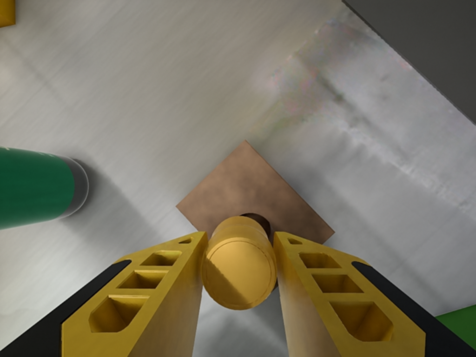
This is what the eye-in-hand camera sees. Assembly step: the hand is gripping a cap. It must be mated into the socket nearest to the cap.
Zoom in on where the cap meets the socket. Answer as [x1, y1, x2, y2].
[170, 150, 300, 280]
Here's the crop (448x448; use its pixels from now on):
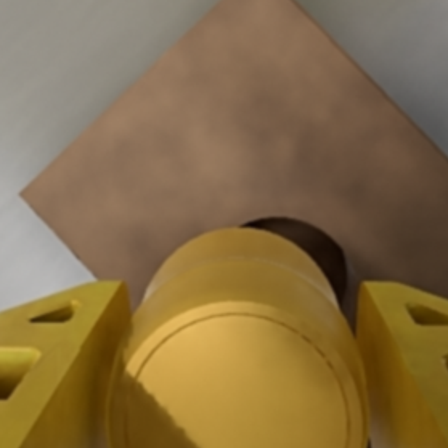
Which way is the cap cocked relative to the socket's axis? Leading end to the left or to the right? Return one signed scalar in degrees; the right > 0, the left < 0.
-1
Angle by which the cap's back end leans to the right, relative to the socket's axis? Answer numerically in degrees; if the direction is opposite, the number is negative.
1
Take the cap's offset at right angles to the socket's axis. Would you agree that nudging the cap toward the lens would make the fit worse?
Yes
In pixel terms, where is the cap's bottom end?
[239, 325]
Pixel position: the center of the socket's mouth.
[277, 298]
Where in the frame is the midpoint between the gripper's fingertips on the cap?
[239, 307]
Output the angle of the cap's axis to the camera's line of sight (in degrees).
19
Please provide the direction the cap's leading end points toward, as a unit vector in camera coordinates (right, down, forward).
[0.02, 0.01, 1.00]
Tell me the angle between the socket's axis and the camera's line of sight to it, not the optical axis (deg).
16
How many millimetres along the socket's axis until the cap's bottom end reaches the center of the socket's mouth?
37.3 mm
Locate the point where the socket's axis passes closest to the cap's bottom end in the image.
[283, 362]
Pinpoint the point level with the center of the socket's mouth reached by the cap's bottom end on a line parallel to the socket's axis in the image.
[245, 271]
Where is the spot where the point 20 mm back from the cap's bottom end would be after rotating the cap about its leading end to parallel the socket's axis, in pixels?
[235, 373]
